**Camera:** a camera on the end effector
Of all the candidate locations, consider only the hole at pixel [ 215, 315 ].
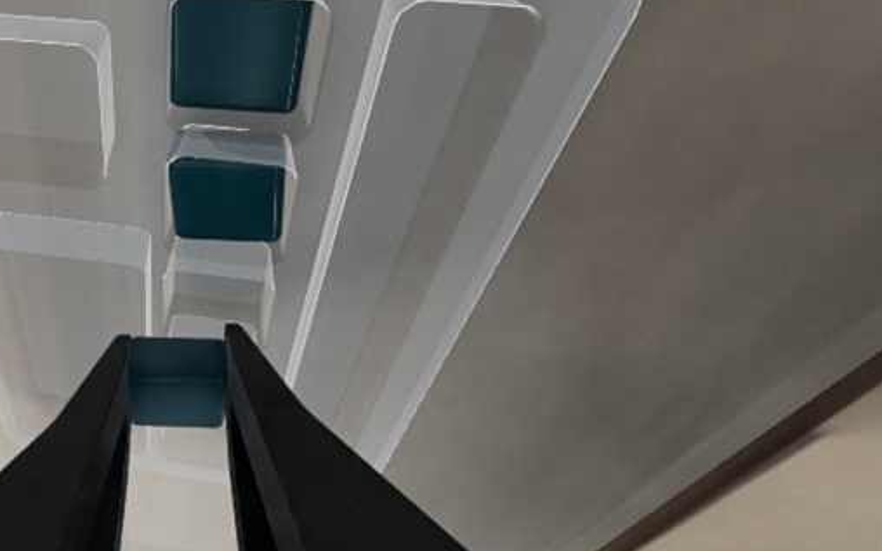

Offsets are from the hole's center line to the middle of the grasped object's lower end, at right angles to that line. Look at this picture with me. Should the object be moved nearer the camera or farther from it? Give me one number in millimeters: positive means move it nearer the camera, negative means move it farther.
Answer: +12.3 mm

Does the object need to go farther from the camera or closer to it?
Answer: Closer to the camera, by 12.3 mm.

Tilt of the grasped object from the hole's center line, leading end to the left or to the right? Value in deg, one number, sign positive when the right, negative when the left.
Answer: -6.6

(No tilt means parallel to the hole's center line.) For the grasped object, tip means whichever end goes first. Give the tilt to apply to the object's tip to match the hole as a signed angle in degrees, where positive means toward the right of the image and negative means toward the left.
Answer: +6.6°

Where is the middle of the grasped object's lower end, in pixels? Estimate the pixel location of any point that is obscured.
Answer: (177, 360)

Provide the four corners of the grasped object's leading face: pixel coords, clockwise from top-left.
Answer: (128, 331), (227, 334), (221, 387), (132, 384)

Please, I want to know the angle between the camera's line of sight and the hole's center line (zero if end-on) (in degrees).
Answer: 52.7

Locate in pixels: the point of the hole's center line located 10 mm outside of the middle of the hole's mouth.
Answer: (211, 358)

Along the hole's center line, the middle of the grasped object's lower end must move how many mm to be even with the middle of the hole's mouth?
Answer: 3.7 mm

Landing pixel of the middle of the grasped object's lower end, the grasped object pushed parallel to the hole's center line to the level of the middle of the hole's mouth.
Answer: (179, 345)

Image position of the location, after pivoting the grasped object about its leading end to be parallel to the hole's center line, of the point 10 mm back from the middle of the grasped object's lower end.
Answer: (171, 405)
